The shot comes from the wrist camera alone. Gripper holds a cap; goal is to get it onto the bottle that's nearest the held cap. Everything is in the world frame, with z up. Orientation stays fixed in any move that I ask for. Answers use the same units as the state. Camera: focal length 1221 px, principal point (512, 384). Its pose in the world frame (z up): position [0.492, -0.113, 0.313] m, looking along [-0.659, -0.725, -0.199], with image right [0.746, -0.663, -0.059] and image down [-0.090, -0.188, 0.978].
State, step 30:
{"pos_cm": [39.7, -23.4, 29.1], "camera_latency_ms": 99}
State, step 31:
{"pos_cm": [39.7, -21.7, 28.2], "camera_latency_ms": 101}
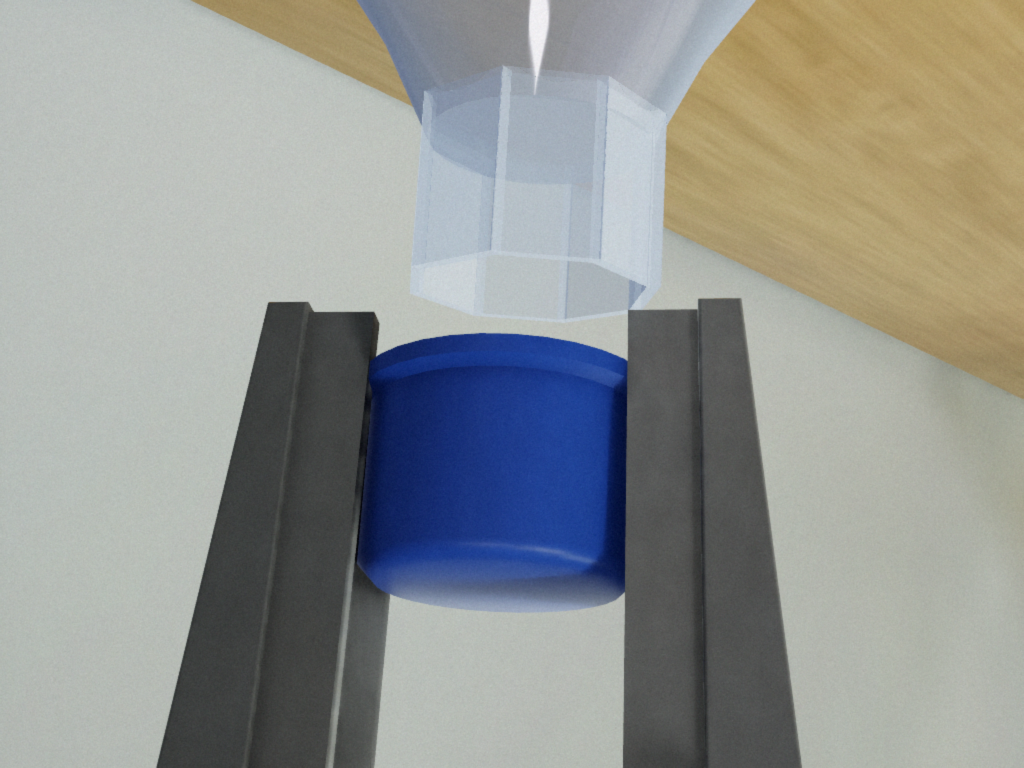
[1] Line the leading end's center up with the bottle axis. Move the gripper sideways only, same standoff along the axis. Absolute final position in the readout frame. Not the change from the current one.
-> [40.6, -20.9, 28.2]
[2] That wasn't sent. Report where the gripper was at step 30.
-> [39.7, -23.4, 29.1]
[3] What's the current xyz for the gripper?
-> [39.7, -21.7, 28.2]
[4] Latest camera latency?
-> 101 ms
